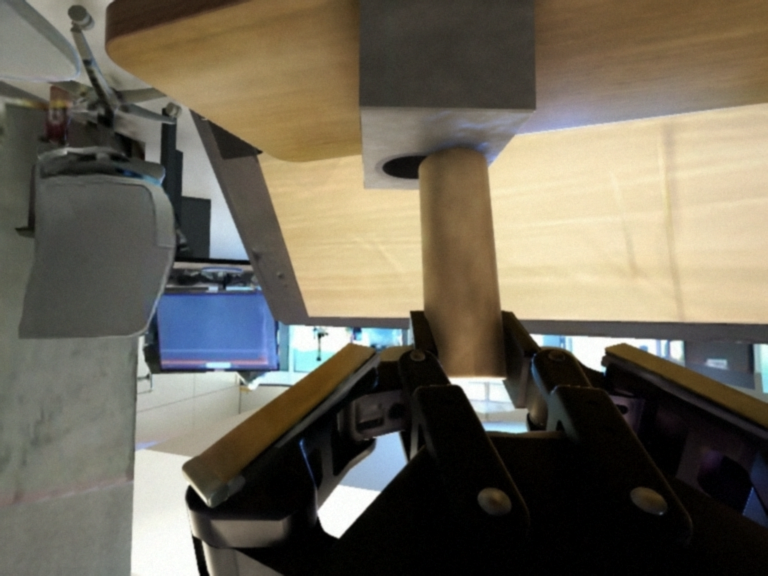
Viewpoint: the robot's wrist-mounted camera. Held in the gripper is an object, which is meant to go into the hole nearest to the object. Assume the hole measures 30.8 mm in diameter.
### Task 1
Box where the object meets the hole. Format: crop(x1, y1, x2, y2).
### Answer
crop(300, 70, 630, 400)
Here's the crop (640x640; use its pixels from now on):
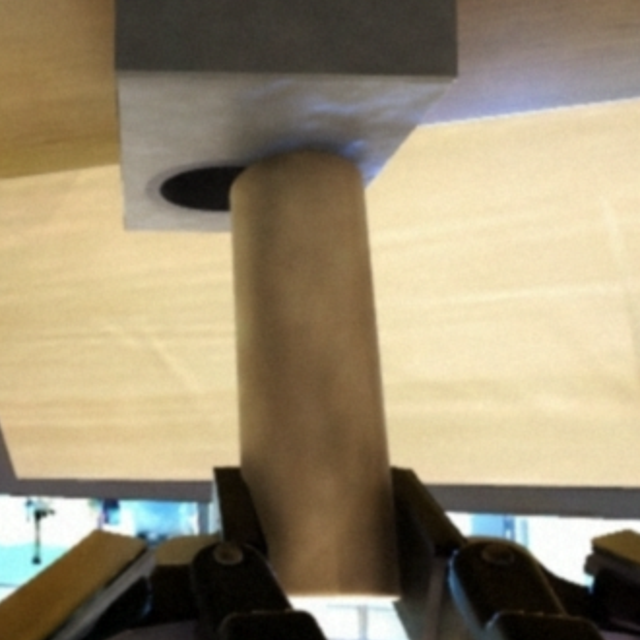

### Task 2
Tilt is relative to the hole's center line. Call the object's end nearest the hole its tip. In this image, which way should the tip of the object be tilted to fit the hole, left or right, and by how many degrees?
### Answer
Right, 2 degrees

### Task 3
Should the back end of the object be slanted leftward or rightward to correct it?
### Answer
It should be slanted leftward.

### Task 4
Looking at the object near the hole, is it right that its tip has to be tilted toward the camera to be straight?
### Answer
Yes

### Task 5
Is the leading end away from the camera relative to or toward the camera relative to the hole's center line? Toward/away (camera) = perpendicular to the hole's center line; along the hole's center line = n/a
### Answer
toward
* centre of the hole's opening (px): x=224, y=190
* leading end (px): x=295, y=188
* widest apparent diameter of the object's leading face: 134 px
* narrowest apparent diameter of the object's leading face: 73 px
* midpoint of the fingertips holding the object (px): x=306, y=508
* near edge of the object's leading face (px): x=298, y=148
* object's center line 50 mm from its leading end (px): x=309, y=402
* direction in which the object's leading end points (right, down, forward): [-0.01, -0.96, 0.28]
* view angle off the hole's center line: 71 degrees
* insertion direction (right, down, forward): [0.00, -1.00, 0.05]
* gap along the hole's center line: 3.3 mm
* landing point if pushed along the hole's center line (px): x=295, y=174
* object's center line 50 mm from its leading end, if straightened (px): x=297, y=412
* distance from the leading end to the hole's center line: 18.4 mm
